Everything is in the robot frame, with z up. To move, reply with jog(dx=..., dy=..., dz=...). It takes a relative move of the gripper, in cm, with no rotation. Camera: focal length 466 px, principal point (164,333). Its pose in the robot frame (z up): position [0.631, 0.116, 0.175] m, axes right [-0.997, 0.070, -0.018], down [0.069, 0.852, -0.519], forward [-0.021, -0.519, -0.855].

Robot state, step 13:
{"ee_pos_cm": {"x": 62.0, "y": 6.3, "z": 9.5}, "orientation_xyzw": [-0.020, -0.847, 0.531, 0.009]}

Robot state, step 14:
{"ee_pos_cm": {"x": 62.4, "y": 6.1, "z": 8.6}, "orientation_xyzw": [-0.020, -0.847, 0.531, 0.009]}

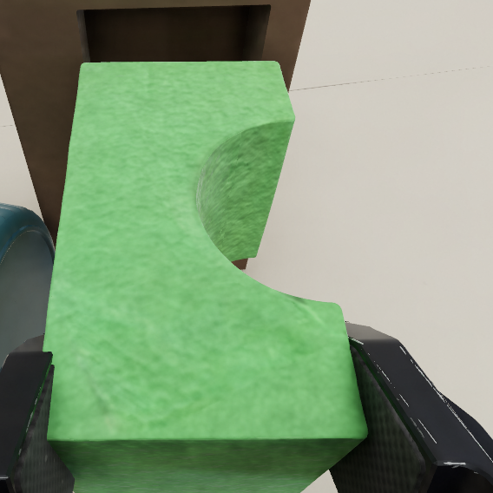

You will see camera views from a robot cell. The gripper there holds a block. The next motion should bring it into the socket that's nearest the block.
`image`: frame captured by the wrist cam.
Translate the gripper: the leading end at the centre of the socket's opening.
jog(dx=0.0, dy=-1.8, dz=0.3)

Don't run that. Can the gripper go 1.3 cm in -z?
jog(dx=0.0, dy=0.0, dz=-1.3)

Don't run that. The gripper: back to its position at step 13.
jog(dx=-0.4, dy=0.2, dz=0.9)
